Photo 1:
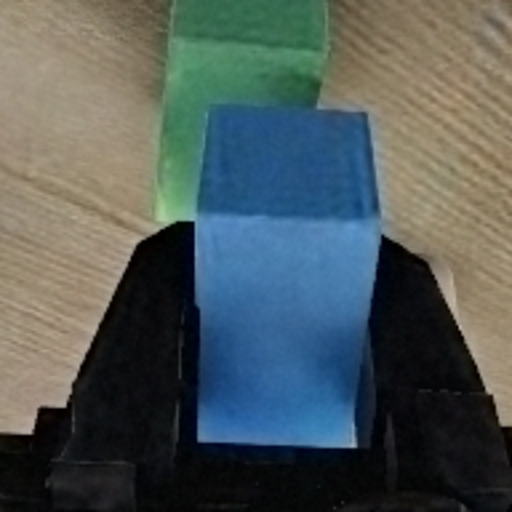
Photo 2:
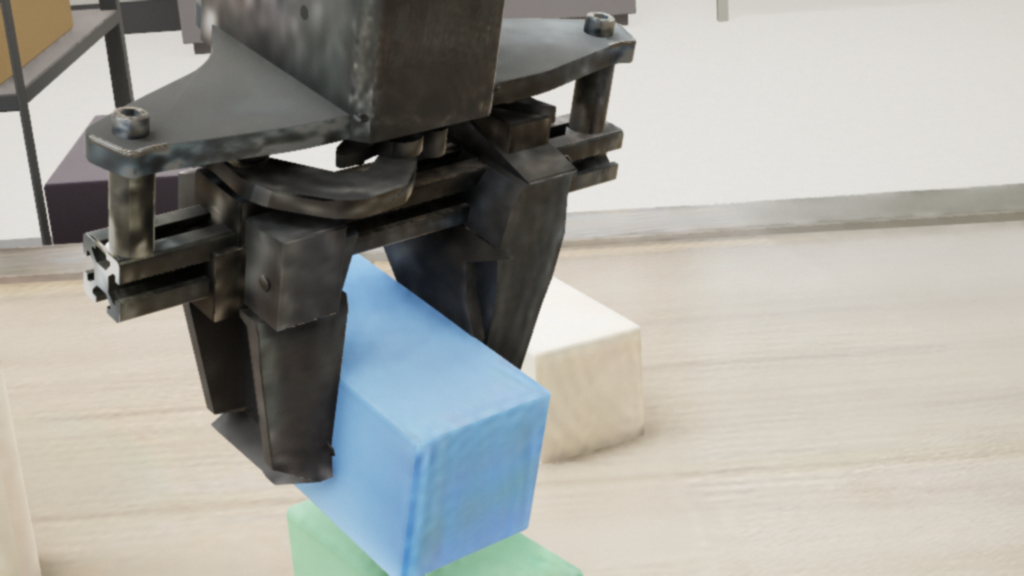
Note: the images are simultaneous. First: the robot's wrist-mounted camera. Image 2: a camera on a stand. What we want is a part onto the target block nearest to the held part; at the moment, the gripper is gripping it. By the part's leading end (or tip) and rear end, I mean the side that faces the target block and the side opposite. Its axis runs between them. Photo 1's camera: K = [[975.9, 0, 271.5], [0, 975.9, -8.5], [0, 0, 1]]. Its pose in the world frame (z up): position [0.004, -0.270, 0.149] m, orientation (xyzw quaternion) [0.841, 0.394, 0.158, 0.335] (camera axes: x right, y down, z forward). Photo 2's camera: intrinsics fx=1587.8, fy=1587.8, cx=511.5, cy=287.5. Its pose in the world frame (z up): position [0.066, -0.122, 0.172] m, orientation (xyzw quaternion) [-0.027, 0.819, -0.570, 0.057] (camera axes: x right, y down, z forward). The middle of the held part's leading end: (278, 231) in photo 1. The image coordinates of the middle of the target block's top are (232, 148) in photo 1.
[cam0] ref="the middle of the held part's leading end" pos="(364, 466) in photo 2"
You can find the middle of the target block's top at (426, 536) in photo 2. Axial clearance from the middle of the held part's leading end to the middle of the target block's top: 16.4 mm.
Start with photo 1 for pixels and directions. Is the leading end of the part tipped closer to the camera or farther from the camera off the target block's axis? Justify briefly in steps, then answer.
If it were straight, the part would be seen about 57° from end-on
It's seen about 42° from end-on
Its rear end leans 57 - 42 = 15° closer to the camera, so its leading end points farther from the camera
Answer: farther
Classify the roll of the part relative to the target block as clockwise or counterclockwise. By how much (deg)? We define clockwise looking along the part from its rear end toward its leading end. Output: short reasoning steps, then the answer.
Across its leading end, its midline runs from (203, 228) to (353, 235)
Matched to the target block, that would run from (204, 222) to (352, 240)
So it's rolled about 5° counterclockwise
Answer: 5 degrees counterclockwise
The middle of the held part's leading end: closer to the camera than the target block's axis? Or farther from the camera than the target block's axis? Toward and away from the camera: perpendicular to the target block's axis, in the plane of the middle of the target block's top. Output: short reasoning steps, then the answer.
Photo 1: leading end at (278, 231), target block at (232, 148)
Photo 2: leading end at (364, 466), target block at (426, 536)
Let g be the gap along the axis, d the offset away from photo 1's camera, and s the offset to the right in photo 1
s ≈ 9.1 mm
In photo 1 it looks 15.4 mm out along the axis: 0.79 g + 0.61 d - 0.02 s = 15.4
In photo 2 it looks -9.7 mm across the axis (right is positive): -0.61 d - 0.79 s = -9.7
Solving: g = 16.5 mm, d = 4.1 mm
Answer: farther
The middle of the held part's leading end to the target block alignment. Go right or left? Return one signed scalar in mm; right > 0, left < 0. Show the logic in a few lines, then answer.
Leading end at (278, 231), target block at (232, 148)
Gap along the axis ≈ 16.4 mm
Pushed straight on, it lands at (277, 161)
Its miss has a component of 45.7 px right
Scale that way ≈ 5.02 px/mm
Offset = 45.7 / 5.02 = 9.1 mm
Answer: -9.1
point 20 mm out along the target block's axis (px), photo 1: (229, 236)
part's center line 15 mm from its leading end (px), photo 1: (278, 291)
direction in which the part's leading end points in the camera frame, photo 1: [0.01, -0.48, 0.88]
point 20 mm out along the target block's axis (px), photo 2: (417, 437)
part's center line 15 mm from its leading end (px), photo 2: (371, 397)
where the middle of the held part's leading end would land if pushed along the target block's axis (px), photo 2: (373, 547)
